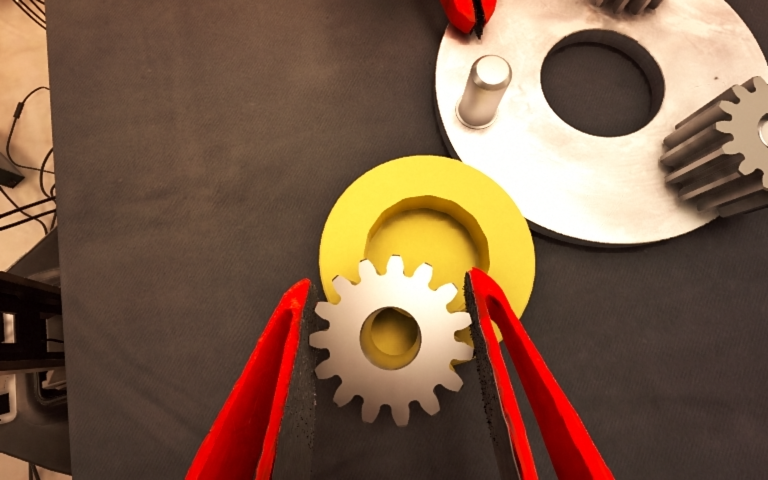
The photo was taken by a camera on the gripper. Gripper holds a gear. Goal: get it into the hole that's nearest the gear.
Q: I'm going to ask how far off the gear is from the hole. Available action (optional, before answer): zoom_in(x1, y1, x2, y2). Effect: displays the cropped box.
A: zoom_in(130, 80, 530, 480)
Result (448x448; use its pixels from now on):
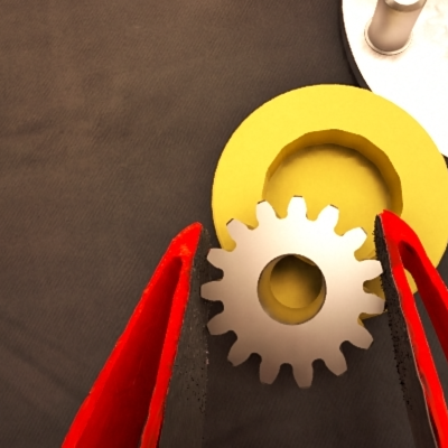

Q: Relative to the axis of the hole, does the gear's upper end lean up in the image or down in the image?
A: Down

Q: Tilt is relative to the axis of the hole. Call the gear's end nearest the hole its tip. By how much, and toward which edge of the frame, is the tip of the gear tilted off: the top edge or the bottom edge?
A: 3° toward the top edge

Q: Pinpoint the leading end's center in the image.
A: (296,280)

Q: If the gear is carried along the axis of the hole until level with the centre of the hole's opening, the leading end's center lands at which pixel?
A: (296,280)

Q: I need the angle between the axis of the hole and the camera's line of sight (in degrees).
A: 11

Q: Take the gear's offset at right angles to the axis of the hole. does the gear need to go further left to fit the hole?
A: no

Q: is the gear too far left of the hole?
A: yes

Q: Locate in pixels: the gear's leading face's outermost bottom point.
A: (296,359)

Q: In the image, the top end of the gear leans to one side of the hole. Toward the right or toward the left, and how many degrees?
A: Toward the left, 2°

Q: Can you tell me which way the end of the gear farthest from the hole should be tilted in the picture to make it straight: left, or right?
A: Right

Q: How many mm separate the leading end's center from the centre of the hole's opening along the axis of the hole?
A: Unclear from nearly end-on: about 0 to 11 mm. A look from the side would help.

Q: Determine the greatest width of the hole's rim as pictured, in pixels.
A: 142

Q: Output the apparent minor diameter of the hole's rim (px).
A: 137

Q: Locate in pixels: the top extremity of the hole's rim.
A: (330,128)

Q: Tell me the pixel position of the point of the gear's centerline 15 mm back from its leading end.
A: (293,284)

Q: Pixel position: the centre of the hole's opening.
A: (332,195)

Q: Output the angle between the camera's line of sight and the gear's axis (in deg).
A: 5

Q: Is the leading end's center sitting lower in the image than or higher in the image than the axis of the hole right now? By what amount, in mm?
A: 25 mm lower

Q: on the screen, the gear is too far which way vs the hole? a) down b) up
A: a

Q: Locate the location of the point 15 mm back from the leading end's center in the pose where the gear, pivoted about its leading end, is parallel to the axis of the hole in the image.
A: (296,282)

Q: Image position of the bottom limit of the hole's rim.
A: (333,268)
